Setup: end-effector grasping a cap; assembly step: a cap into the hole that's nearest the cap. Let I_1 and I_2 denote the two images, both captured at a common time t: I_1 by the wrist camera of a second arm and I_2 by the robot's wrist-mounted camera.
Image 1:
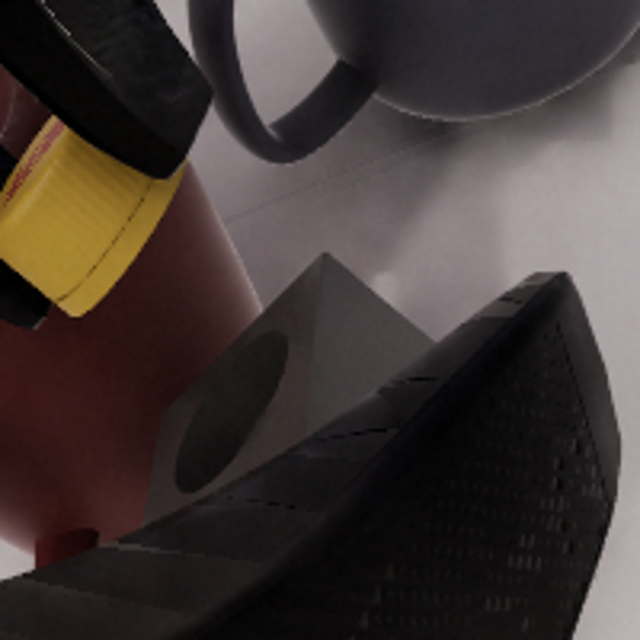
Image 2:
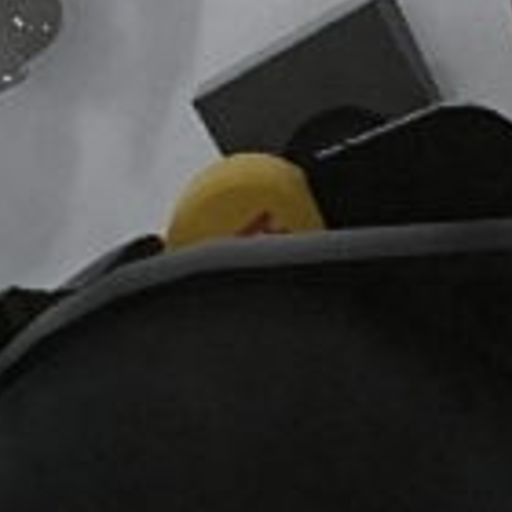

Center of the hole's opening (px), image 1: (229, 410)
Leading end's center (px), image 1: (127, 227)
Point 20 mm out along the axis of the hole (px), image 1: (137, 337)
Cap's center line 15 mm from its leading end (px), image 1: (51, 164)
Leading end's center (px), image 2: (251, 234)
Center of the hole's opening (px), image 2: (348, 175)
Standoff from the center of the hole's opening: 35.2 mm
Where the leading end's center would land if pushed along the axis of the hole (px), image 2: (254, 184)
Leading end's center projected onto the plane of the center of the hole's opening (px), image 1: (299, 370)
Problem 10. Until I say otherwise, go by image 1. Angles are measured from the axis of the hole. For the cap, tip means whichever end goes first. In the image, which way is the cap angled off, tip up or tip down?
Tip up
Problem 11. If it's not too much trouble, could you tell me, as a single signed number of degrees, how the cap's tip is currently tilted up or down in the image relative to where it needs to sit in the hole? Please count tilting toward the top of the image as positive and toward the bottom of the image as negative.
+2°
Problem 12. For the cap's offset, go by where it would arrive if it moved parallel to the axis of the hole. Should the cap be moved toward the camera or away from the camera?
away from the camera
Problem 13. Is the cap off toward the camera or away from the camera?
toward the camera
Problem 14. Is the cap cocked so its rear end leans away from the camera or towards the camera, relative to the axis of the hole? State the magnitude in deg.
Towards, 1°
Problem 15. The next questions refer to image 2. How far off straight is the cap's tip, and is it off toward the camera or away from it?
2°, away from the camera
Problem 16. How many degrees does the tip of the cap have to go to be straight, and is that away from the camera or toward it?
2°, toward the camera
